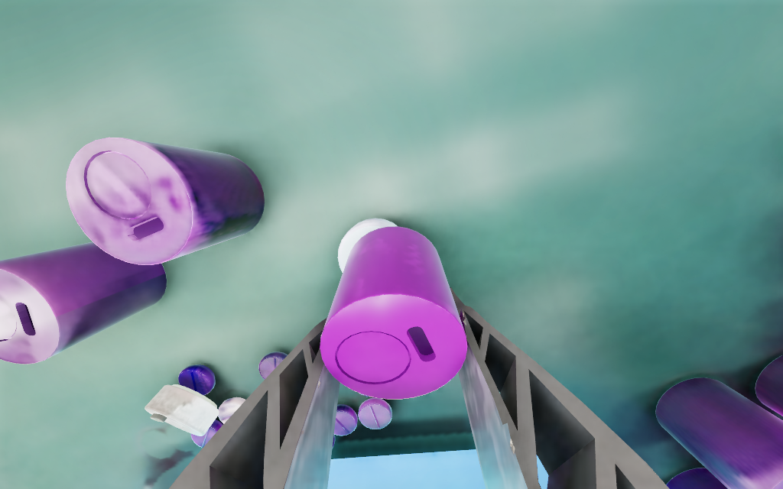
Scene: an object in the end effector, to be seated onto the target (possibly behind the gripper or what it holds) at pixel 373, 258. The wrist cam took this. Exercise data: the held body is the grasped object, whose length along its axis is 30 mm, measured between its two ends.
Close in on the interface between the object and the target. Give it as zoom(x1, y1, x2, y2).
zoom(290, 150, 530, 390)
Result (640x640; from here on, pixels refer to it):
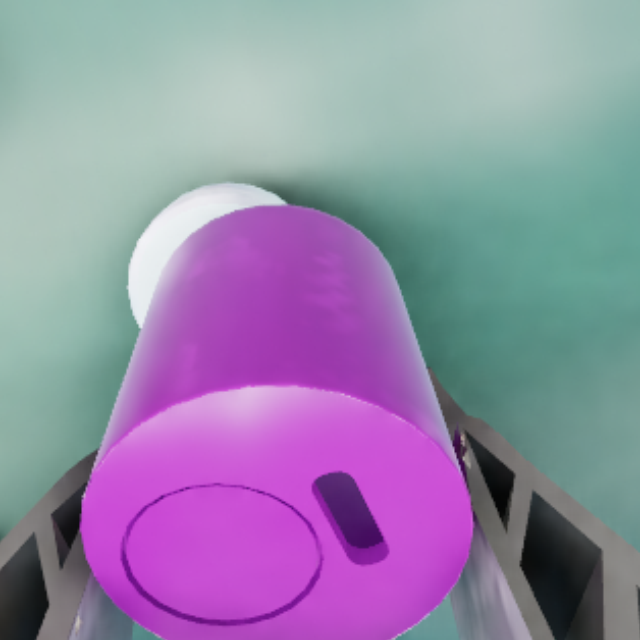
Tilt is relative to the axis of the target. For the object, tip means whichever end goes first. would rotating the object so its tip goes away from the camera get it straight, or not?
yes
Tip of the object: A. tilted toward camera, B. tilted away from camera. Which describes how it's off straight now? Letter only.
A
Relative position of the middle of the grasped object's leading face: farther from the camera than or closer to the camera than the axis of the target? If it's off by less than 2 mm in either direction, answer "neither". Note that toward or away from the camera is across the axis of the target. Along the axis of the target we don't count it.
neither
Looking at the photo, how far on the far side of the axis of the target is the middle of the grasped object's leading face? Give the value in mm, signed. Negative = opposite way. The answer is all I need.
+0.6
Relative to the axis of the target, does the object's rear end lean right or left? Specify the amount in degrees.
Right, 3 deg
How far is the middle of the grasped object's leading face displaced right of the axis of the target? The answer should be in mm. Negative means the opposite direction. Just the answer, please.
+6.5
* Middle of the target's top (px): (224, 289)
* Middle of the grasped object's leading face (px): (276, 318)
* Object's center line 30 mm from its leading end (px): (276, 543)
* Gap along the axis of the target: 4.6 mm
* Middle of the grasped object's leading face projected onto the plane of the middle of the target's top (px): (277, 304)
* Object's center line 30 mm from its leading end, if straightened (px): (267, 473)
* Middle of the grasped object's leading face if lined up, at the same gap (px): (220, 302)
